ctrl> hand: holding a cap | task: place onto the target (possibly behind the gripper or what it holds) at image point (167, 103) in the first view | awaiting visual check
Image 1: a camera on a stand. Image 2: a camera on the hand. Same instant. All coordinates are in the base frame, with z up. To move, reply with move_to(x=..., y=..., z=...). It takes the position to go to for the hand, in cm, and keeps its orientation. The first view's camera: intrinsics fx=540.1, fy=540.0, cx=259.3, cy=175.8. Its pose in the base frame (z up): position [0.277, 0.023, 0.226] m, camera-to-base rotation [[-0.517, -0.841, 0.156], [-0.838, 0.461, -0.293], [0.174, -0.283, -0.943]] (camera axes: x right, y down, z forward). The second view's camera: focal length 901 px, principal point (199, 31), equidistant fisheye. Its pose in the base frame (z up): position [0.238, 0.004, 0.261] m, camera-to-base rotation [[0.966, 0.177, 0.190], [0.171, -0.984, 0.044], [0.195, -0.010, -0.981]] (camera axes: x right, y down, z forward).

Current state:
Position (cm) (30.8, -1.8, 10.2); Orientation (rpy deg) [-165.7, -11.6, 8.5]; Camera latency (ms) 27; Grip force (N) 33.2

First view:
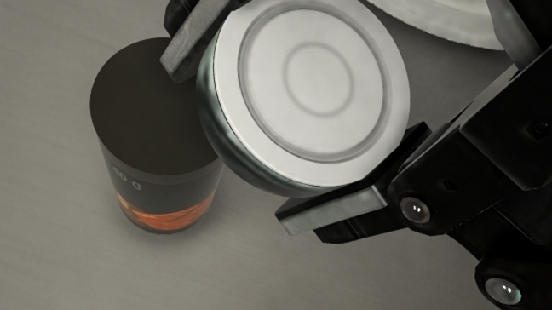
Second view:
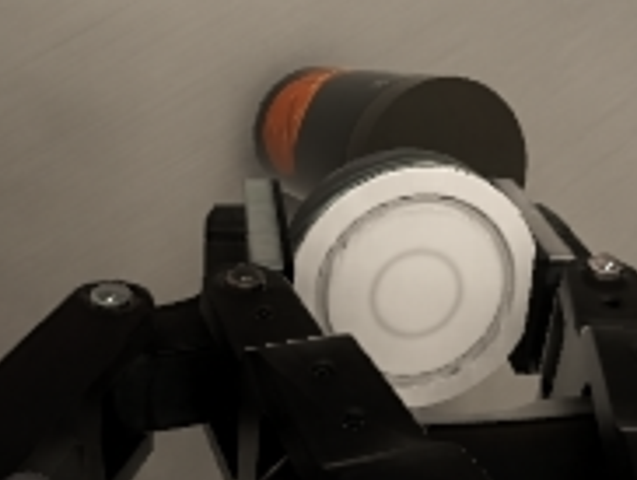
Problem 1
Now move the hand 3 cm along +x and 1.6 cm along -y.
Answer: move_to(x=33.8, y=-3.4, z=10.2)
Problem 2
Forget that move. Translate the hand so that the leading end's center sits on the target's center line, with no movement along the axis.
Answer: move_to(x=33.3, y=-0.4, z=10.2)
